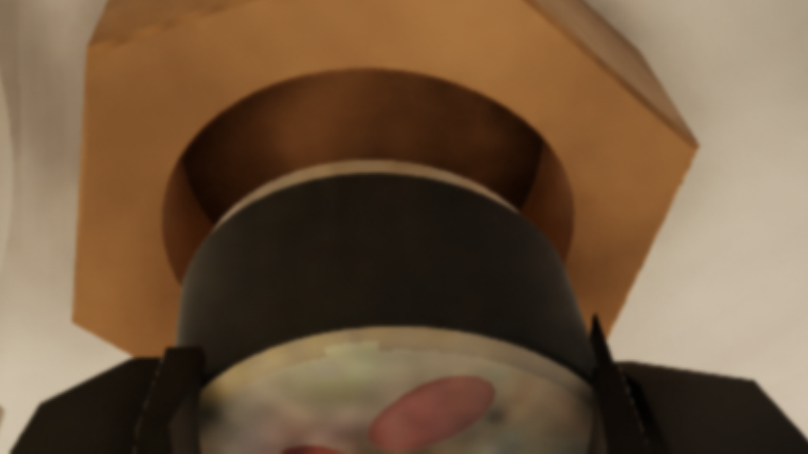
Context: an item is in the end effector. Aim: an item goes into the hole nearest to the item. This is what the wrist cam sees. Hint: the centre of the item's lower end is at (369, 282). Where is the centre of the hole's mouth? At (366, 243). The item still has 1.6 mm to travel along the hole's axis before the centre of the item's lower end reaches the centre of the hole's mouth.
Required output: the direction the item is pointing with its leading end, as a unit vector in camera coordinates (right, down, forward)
[-0.02, -0.60, 0.80]
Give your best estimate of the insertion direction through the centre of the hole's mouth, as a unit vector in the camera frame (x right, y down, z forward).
[-0.01, -0.55, 0.84]
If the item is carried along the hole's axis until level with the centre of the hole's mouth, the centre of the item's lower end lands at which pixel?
(368, 271)
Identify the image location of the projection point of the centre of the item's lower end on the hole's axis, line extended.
(367, 254)
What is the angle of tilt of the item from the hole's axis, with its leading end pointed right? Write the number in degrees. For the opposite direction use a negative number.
0
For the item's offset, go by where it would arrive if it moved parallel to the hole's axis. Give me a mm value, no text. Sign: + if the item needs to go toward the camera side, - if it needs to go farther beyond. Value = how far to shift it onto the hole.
3.3
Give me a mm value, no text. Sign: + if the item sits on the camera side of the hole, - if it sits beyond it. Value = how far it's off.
-3.3
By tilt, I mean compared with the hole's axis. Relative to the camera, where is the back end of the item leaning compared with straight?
Away from the camera
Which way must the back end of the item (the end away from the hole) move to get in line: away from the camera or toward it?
Toward it
